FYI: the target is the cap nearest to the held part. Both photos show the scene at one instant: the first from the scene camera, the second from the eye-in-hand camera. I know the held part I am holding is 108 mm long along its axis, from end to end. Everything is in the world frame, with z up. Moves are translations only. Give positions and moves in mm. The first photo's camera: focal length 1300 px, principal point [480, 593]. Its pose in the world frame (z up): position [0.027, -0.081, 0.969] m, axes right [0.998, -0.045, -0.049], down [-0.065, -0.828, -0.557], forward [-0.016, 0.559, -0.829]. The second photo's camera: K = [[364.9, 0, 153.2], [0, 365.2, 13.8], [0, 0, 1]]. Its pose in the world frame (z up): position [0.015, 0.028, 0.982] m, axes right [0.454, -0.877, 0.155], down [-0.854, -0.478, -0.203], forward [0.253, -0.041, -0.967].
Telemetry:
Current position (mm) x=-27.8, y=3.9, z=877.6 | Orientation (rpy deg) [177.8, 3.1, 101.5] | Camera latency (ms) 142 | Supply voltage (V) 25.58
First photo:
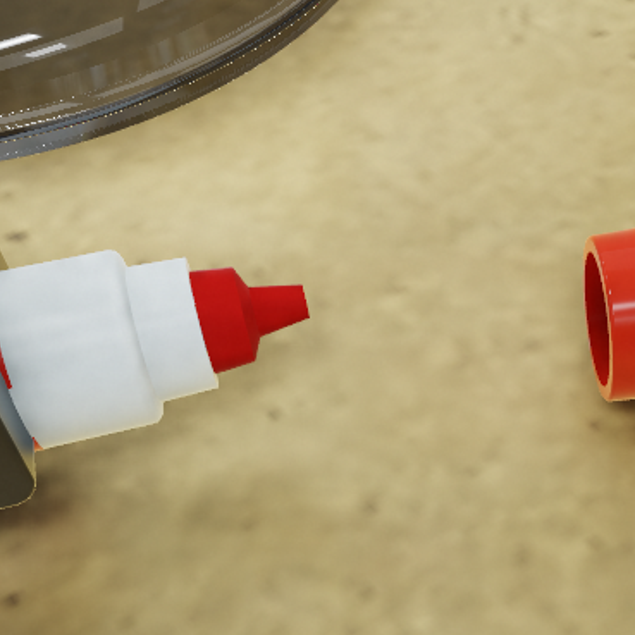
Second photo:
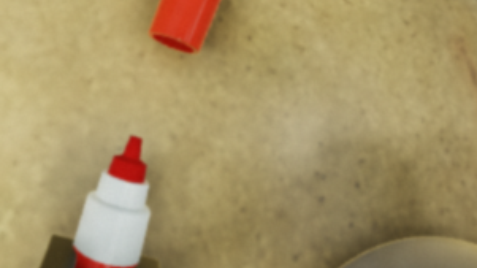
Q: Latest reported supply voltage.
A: 25.58 V
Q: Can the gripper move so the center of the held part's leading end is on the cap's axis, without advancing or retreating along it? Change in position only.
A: x=0.1, y=-1.0, z=-6.5
